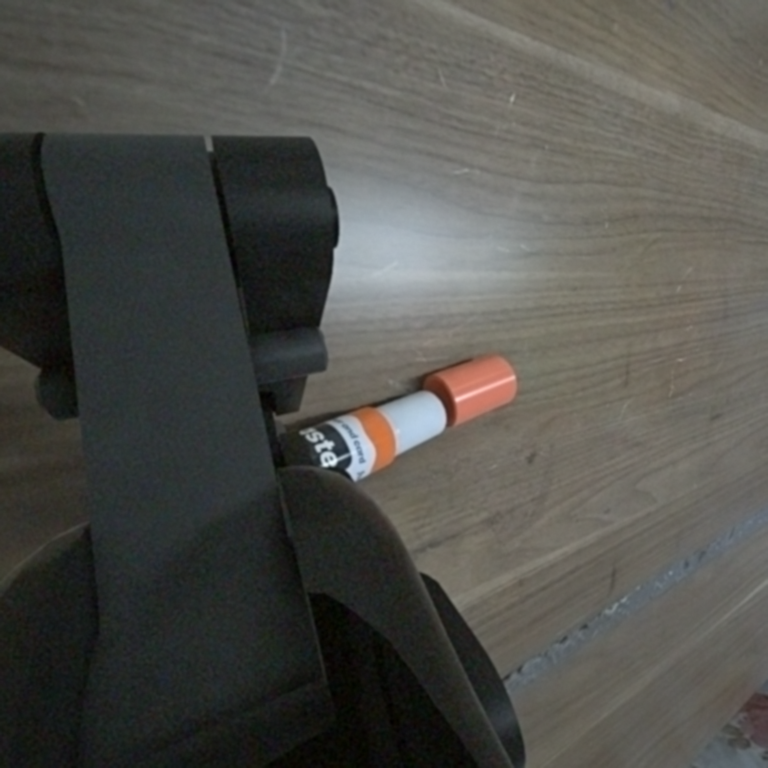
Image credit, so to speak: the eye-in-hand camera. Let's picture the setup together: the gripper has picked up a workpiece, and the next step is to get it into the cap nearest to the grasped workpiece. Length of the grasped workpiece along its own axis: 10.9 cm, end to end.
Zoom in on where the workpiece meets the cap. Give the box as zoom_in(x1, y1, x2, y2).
zoom_in(240, 280, 490, 530)
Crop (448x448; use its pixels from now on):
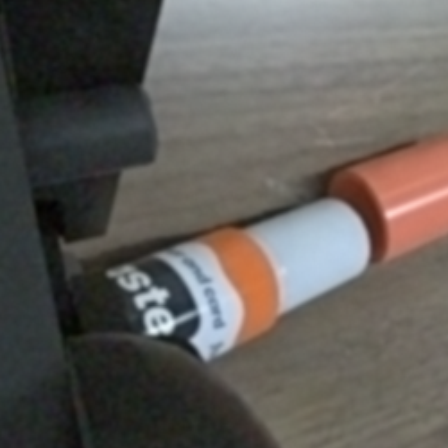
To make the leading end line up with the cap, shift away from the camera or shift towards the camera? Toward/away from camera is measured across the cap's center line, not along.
Towards
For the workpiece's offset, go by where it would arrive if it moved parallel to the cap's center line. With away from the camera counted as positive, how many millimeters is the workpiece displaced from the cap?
2.4 mm
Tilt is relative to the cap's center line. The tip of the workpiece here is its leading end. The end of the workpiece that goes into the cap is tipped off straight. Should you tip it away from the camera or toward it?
toward
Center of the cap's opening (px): (356, 218)
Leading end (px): (336, 238)
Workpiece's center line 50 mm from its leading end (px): (175, 309)
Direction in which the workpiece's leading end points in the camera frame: [0.73, -0.24, 0.64]
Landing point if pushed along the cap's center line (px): (356, 230)
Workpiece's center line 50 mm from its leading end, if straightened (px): (151, 312)
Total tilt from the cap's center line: 16°
